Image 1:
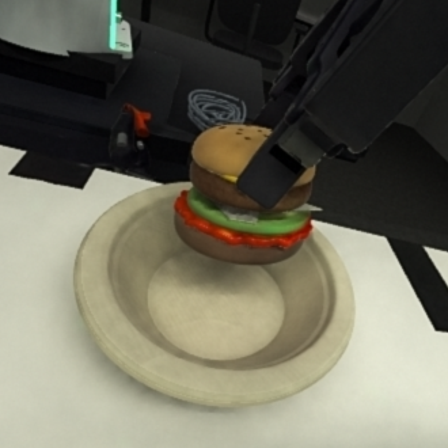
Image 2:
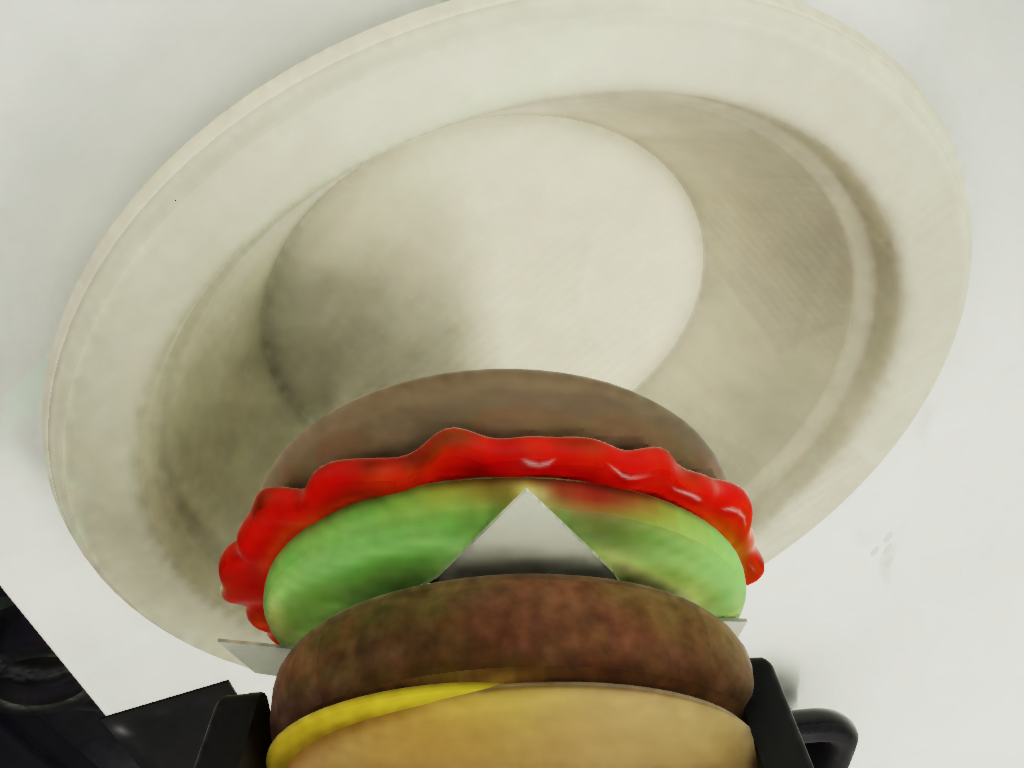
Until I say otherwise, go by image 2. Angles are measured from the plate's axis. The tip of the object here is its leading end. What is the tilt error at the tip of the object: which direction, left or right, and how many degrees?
Right, 14°

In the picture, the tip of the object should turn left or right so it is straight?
left

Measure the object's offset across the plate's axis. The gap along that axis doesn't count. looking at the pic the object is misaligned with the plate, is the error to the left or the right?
to the left

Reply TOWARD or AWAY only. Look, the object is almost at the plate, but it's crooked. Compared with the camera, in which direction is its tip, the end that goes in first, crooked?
TOWARD

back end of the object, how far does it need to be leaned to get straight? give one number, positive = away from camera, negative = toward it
-4°
